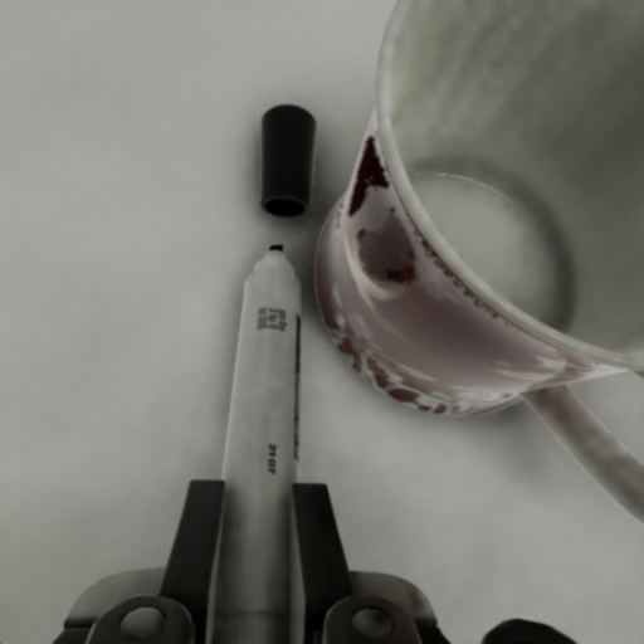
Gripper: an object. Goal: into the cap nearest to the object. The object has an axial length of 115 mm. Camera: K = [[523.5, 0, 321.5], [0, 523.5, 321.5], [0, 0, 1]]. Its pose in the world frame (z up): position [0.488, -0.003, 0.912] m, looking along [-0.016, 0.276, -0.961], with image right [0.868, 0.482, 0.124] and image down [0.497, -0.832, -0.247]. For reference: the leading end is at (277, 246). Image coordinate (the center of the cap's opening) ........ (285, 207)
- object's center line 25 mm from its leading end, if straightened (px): (272, 321)
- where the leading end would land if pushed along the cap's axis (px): (279, 207)

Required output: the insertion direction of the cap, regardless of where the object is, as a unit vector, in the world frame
[-0.45, 0.89, 0.00]

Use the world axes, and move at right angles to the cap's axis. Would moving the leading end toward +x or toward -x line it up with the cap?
+x

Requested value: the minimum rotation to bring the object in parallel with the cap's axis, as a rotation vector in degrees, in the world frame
[26, 13, 0]

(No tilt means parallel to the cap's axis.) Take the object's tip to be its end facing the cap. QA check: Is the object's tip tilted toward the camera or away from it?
The tip is tilted 29° away from the camera.

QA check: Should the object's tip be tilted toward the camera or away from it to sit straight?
The tip should be tilted 29° toward the camera.
